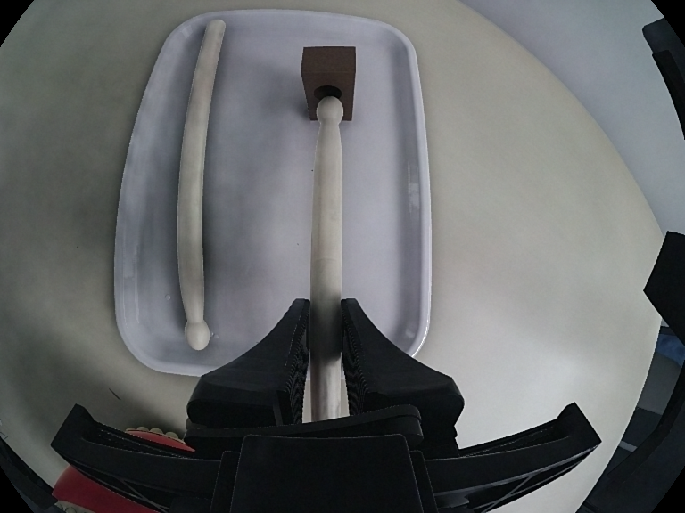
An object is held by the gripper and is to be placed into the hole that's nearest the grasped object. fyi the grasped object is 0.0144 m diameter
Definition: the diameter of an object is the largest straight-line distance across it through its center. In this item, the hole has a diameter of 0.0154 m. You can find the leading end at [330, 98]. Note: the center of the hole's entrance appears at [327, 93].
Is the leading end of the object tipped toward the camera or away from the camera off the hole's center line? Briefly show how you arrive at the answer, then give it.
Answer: Leading end at [330, 98]
50 mm back along its center line: [327, 179]
If it were straight, that would be at [327, 181]
The difference has a component of 1.9 px toward the camera
At about 0.62 px/mm, that's 1.9 / 0.62 = 3.1 mm
Its back end leans asin(3.1 / 50) = 4° that way, so its leading end points away from the camera
=> away
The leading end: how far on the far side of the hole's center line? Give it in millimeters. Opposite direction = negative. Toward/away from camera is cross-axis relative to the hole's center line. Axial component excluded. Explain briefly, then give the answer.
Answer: Leading end at [330, 98], hole at [327, 93]
Gap along the axis ≈ 0.8 mm
Pushed straight in, it lands at [330, 97]
Its miss has a component of 3.2 px away from the camera
Scale that way ≈ 1.01 px/mm
Offset = 3.2 / 1.01 = 3.2 mm
=> 3.2
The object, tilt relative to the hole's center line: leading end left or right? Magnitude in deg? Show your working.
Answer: Leading end at [330, 98]
50 mm back along its center line: [327, 179]
If it were straight, that would be at [327, 181]
The difference has a component of 0.3 px right
At about 2.05 px/mm, that's 0.3 / 2.05 = 0.1 mm
Its back end leans asin(0.1 / 50) = 0° that way
=> 0°
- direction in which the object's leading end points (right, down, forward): [0.01, -1.00, 0.10]
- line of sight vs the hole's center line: 54°
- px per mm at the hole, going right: 1.9
